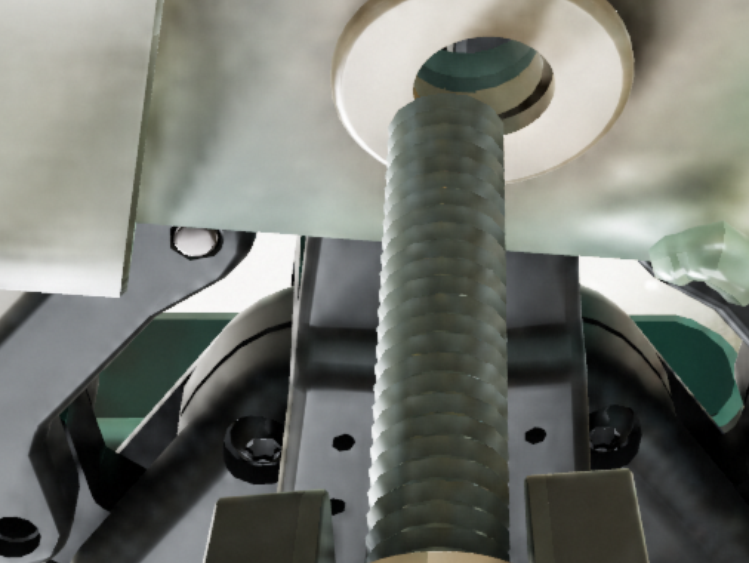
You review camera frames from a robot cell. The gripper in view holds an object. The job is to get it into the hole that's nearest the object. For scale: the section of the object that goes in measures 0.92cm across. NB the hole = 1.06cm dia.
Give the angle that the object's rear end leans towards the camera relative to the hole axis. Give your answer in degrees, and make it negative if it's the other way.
-1
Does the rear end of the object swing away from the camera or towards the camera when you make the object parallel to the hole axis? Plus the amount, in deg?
Towards, 1°
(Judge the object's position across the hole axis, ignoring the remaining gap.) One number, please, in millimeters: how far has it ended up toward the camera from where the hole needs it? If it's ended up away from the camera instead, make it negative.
-2.4 mm
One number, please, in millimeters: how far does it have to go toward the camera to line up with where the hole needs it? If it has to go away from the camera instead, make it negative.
+2.4 mm
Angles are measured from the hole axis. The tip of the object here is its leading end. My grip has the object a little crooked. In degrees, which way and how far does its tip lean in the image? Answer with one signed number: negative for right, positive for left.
-3°
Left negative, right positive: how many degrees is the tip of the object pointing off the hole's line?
3°
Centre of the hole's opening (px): [484, 88]
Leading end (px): [446, 126]
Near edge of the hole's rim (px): [481, 35]
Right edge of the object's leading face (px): [505, 124]
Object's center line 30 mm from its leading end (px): [439, 465]
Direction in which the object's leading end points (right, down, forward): [-0.05, -0.63, 0.78]
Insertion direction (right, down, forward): [-0.10, -0.61, 0.78]
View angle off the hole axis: 45°
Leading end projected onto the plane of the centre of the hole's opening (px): [445, 112]
